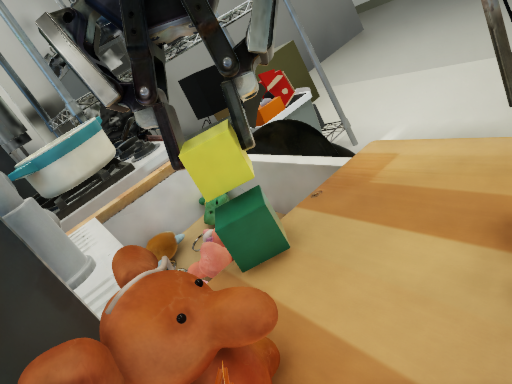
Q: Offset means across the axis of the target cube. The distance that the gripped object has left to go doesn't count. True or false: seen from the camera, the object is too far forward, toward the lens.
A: False
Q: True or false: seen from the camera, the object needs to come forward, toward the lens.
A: True
